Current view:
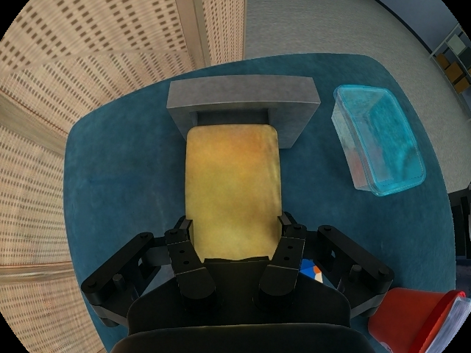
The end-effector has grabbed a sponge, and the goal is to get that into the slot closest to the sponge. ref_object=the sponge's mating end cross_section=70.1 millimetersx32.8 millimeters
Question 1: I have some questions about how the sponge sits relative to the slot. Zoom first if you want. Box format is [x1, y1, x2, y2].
[140, 60, 360, 280]
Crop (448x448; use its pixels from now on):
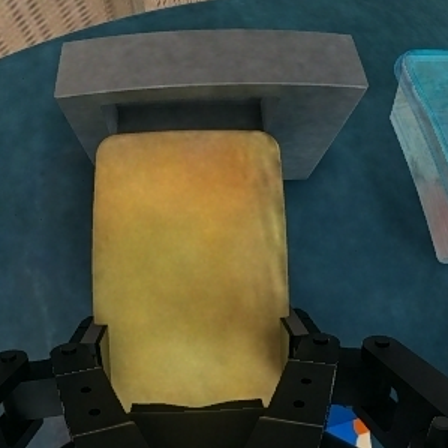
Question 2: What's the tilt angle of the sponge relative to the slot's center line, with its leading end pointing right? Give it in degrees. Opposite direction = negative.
1
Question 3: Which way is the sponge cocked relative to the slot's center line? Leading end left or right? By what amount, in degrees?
right, 1°
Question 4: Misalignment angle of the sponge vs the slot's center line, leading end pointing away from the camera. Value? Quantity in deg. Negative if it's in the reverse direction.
-5
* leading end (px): (186, 145)
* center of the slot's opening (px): (190, 121)
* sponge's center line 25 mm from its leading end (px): (188, 203)
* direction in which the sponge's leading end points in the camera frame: [-0.04, -0.99, 0.15]
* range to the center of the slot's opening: 16.5 cm
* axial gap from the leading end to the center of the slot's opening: 12 mm
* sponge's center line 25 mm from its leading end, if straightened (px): (189, 201)
